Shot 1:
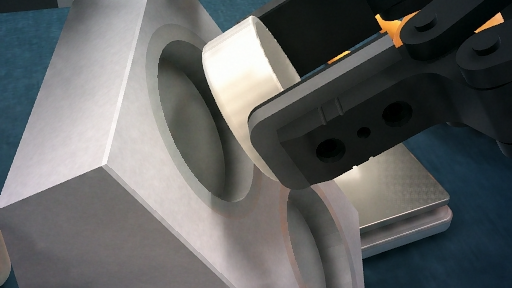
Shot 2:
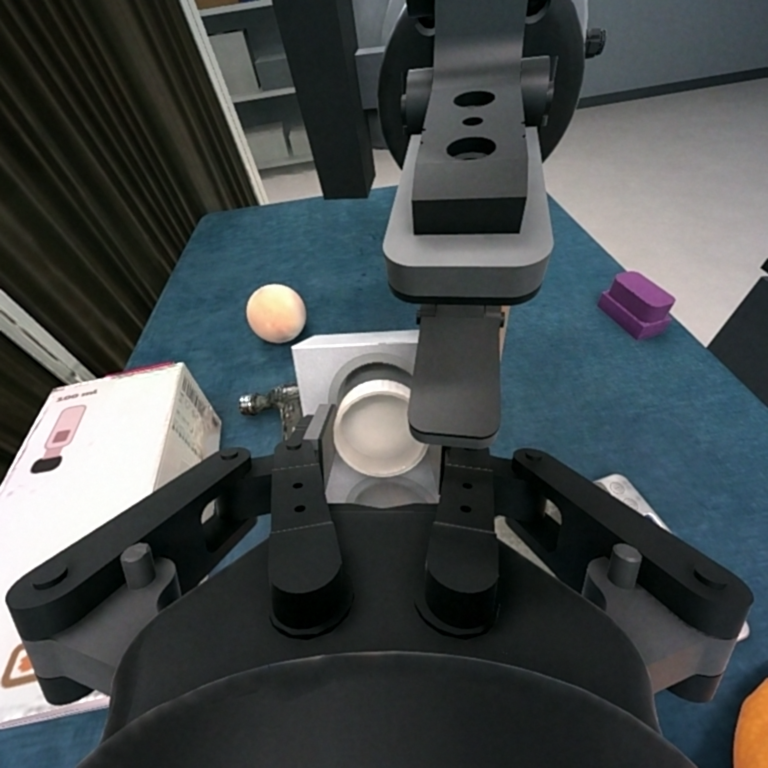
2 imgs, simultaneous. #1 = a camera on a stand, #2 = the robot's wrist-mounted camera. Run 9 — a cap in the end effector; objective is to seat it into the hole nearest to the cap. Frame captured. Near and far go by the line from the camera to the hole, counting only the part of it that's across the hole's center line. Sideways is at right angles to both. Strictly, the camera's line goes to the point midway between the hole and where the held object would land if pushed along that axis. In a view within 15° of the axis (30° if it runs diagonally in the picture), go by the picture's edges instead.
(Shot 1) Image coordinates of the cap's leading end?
[241, 114]
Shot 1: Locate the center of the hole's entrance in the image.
[209, 120]
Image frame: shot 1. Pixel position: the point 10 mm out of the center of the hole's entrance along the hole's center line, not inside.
[242, 106]
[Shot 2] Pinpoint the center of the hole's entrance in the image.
[381, 407]
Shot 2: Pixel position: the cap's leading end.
[381, 420]
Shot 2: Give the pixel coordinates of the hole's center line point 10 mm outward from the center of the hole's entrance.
[376, 415]
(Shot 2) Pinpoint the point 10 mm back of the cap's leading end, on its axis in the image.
[381, 429]
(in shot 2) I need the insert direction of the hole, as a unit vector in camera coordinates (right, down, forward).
[0.22, -0.32, 0.92]
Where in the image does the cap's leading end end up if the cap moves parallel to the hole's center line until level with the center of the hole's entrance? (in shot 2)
[385, 414]
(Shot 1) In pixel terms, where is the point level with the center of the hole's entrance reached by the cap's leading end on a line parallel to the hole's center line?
[217, 124]
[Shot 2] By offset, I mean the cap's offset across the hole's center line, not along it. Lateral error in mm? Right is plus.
3.2 mm
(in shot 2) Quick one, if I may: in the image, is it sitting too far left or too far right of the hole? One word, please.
right
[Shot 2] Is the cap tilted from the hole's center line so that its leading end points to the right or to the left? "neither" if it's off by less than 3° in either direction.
Left
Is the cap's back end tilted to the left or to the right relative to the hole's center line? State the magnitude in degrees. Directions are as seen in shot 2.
11° right
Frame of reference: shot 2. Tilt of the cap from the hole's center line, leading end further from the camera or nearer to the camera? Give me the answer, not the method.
Further
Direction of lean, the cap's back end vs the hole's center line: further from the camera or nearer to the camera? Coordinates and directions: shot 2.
Nearer
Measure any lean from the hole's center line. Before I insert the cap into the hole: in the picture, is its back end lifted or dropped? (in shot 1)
Lifted
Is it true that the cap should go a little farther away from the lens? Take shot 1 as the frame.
No
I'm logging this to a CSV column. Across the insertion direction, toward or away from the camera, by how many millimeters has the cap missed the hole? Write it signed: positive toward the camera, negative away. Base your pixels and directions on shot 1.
-3.4
